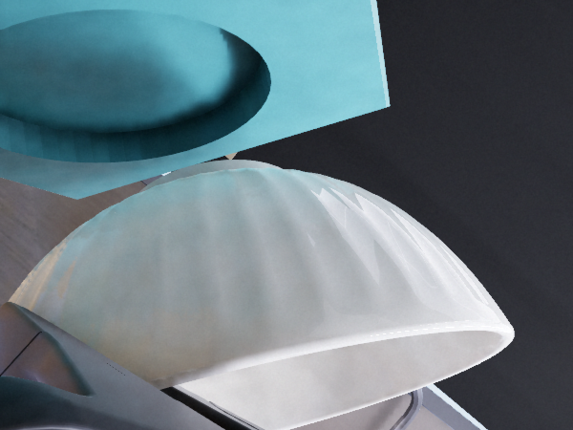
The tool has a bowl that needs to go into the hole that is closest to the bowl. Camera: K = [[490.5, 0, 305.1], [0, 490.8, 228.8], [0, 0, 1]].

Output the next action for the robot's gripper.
Swing the bowl's rear end 15° away from the viewer, pivoting on its leading end. Shift the bowl 20.7 mm to the left and 29.8 mm toward the viewer. Then guide it straight in.
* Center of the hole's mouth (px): [125, 106]
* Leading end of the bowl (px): [217, 211]
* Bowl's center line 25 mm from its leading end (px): [231, 281]
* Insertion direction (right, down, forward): [-0.22, -0.96, 0.18]
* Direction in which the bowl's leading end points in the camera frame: [-0.24, -0.87, 0.42]
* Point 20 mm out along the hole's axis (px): [137, 176]
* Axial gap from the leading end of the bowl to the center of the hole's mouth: 24.9 mm
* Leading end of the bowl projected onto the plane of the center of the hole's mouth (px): [203, 140]
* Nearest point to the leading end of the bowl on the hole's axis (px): [140, 194]
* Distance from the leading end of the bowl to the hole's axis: 36.2 mm
